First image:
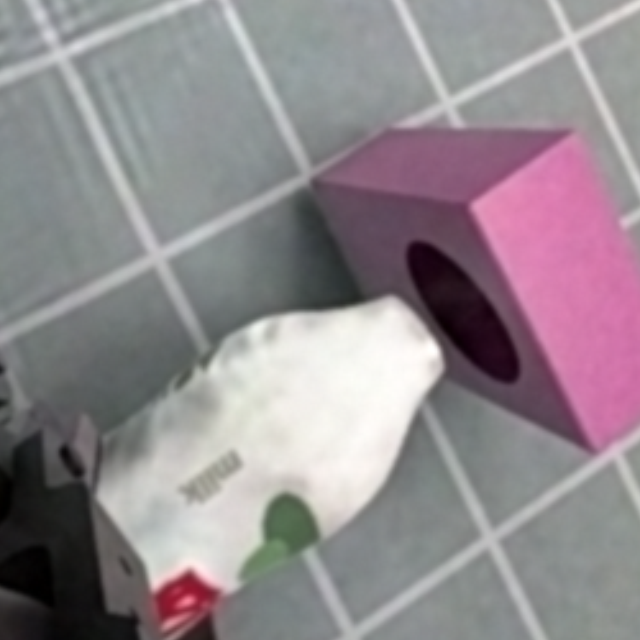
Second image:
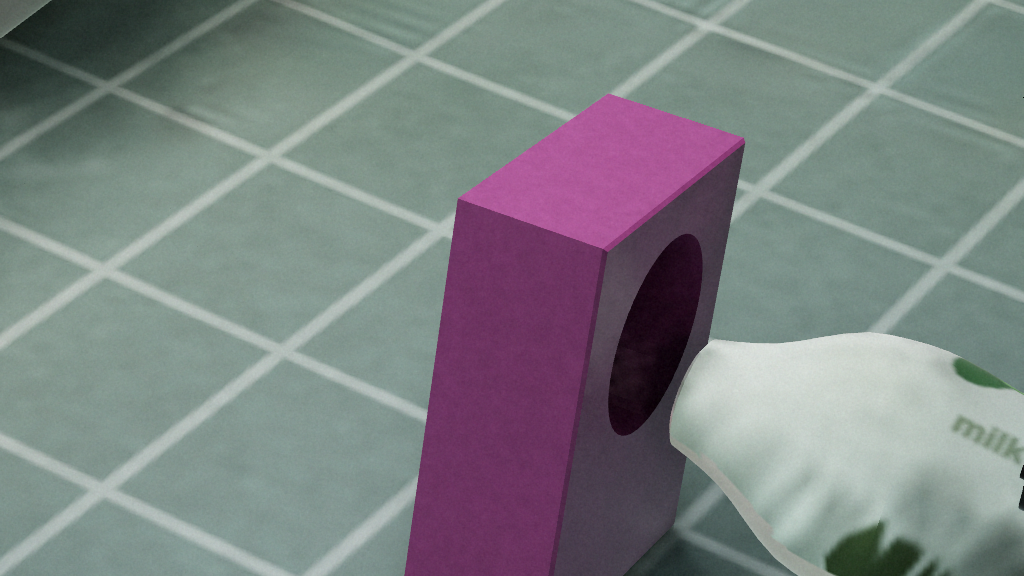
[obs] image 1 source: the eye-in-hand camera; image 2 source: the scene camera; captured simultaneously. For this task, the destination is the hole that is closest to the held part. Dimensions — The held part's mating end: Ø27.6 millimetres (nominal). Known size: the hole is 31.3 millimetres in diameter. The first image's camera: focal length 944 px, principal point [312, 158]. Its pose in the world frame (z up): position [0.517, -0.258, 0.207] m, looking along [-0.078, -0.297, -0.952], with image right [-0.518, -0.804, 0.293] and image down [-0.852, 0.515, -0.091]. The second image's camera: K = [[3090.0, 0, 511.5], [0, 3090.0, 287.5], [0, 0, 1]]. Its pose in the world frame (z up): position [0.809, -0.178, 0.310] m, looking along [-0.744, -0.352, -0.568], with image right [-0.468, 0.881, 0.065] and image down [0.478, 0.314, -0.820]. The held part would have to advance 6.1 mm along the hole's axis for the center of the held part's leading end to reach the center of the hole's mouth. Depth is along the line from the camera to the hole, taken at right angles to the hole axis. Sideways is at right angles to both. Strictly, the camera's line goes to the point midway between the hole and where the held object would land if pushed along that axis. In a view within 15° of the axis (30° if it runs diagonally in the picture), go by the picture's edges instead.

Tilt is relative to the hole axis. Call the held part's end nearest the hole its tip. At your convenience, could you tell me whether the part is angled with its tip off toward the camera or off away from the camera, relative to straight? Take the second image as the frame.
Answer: Toward
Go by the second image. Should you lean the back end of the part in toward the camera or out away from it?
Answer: toward
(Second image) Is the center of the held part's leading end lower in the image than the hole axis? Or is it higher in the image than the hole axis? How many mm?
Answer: Lower, 6.0 mm
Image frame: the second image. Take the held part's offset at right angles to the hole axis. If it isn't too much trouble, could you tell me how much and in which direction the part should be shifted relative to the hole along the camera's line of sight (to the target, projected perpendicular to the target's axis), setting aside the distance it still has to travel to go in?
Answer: 5.6 mm toward the camera
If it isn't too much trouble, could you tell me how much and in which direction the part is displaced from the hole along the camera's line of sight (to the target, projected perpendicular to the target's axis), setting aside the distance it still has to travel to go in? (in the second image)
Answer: 5.6 mm away from the camera
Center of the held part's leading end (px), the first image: [418, 330]
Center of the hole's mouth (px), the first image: [460, 312]
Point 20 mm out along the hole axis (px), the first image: [374, 376]
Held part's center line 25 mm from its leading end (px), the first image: [310, 409]
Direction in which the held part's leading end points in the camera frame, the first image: [0.82, -0.53, 0.23]
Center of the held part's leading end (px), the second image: [690, 390]
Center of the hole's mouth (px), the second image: [656, 335]
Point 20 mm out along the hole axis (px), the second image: [780, 379]
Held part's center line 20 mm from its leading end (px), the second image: [813, 441]
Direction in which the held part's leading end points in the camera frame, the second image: [-0.88, -0.36, 0.31]
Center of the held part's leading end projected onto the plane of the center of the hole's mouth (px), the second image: [653, 377]
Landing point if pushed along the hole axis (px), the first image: [443, 312]
